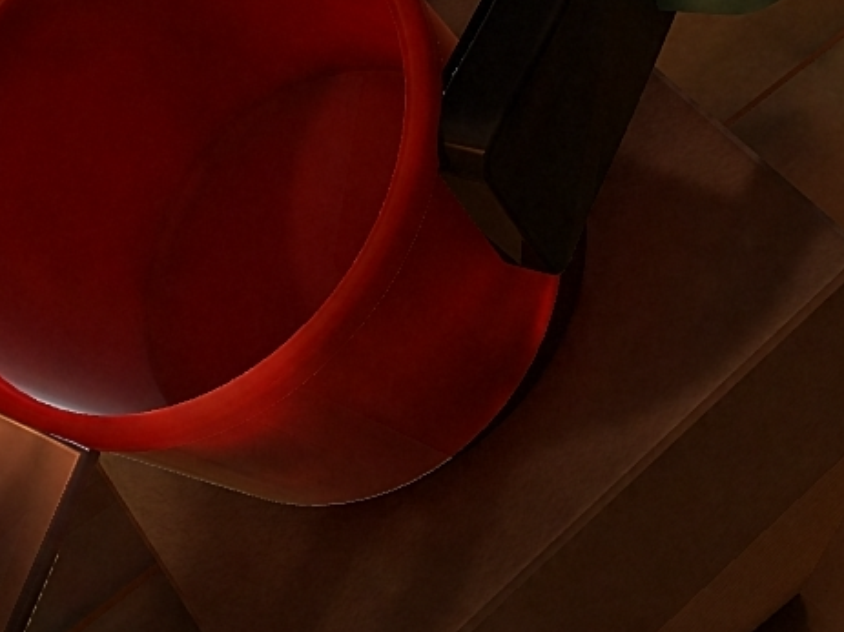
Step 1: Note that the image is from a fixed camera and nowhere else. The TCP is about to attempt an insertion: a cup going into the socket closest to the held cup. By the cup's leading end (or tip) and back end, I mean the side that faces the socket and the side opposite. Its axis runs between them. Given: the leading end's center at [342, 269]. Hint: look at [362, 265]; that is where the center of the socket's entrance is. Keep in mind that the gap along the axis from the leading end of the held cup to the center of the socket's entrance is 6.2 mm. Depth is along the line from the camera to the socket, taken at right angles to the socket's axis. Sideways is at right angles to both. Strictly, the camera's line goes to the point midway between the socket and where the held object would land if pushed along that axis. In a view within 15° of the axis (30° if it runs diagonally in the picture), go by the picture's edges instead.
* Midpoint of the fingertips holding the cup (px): [228, 183]
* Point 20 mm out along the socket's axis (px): [275, 186]
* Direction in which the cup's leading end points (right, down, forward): [0.37, 0.33, 0.87]
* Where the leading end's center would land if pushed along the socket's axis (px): [367, 292]

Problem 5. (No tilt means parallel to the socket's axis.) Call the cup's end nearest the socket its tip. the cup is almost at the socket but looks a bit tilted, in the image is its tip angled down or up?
its tip is angled up.

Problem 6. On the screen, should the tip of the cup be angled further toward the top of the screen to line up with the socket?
No

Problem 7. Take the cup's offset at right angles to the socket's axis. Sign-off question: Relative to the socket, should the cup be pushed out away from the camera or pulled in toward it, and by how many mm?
Out away from the camera, 2.8 mm

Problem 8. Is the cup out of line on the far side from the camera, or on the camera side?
On the camera side, 2.8 mm.
